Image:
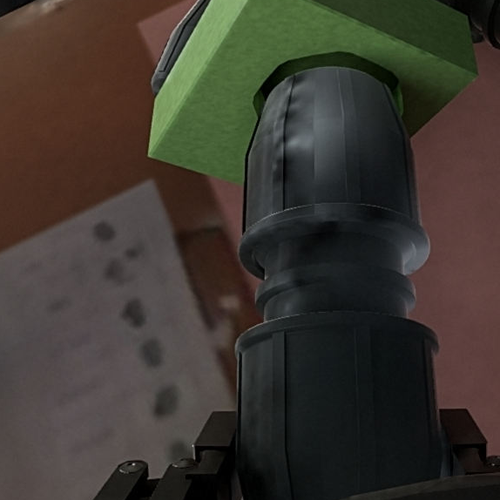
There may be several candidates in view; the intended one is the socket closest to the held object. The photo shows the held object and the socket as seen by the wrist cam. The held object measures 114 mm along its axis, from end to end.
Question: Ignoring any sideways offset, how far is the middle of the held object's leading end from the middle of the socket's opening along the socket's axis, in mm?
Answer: 2.7 mm
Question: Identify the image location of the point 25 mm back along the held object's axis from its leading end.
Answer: (331, 183)
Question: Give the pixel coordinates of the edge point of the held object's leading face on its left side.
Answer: (265, 107)
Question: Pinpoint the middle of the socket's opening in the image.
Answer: (328, 107)
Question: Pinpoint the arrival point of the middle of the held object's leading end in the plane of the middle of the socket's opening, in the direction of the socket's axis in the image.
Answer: (328, 97)
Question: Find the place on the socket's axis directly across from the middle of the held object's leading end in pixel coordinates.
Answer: (329, 114)
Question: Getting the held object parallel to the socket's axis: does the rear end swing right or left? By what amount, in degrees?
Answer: 0°
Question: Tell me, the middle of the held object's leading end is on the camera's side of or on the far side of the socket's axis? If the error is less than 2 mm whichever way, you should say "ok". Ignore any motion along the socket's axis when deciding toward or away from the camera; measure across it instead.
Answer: camera's side
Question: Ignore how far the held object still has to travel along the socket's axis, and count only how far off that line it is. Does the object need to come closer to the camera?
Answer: No.
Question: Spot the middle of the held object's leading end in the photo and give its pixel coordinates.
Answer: (328, 104)
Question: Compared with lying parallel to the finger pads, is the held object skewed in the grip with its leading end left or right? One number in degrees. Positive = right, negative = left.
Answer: -1
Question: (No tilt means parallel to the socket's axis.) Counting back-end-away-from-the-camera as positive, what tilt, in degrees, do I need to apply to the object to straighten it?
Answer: -5 degrees
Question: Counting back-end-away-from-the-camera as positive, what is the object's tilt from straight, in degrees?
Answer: 5 degrees
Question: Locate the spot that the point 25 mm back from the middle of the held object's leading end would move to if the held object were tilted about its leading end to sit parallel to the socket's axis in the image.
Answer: (331, 178)
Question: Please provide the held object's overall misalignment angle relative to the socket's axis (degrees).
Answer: 5
